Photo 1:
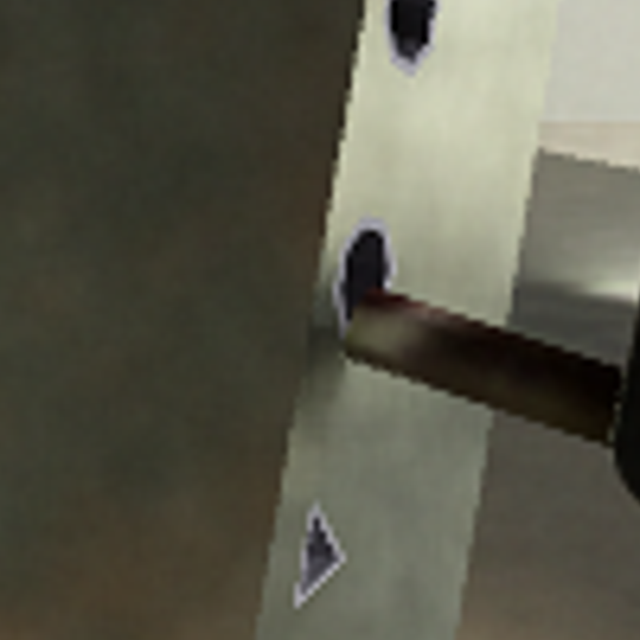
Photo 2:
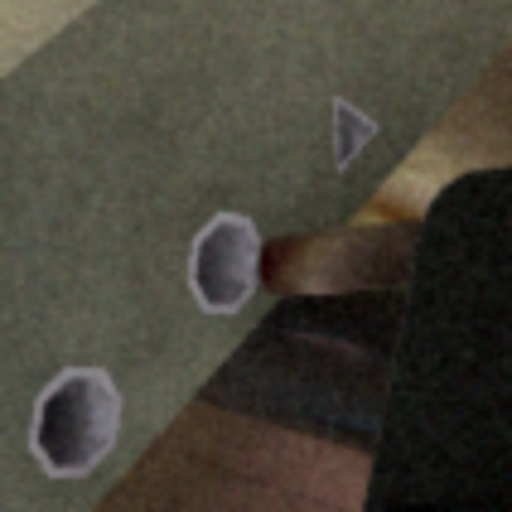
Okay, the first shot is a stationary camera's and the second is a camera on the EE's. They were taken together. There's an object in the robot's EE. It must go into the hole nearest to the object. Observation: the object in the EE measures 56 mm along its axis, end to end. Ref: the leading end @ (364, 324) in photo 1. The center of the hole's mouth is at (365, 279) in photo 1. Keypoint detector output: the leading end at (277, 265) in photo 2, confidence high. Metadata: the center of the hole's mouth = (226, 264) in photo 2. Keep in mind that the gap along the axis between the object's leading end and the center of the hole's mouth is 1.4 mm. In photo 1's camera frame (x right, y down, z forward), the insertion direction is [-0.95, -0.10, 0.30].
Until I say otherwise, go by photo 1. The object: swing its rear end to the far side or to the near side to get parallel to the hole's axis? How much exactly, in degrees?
Near side, 4 degrees

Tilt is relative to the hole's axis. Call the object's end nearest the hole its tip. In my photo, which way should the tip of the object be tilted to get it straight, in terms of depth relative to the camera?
Away from the camera

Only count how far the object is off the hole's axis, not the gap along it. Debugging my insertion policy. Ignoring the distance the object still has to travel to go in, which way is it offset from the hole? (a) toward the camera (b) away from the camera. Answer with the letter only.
a

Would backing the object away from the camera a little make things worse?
No
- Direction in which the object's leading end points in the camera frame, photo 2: [-0.89, 0.09, 0.45]
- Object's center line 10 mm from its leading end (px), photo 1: (535, 380)
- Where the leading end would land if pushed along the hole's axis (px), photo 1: (340, 321)
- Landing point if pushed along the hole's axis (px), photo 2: (261, 263)

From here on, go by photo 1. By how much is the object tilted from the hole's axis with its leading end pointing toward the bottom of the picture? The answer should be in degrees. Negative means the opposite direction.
-11
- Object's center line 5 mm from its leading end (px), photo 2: (336, 260)

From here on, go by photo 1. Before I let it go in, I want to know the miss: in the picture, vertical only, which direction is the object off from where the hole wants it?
Down

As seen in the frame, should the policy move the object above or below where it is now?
Above

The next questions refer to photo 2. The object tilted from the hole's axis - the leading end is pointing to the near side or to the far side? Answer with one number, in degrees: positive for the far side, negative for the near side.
-3

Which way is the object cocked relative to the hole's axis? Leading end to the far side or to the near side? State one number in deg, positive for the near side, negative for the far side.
3

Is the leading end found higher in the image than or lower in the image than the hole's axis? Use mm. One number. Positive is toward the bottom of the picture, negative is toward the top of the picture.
-0.4
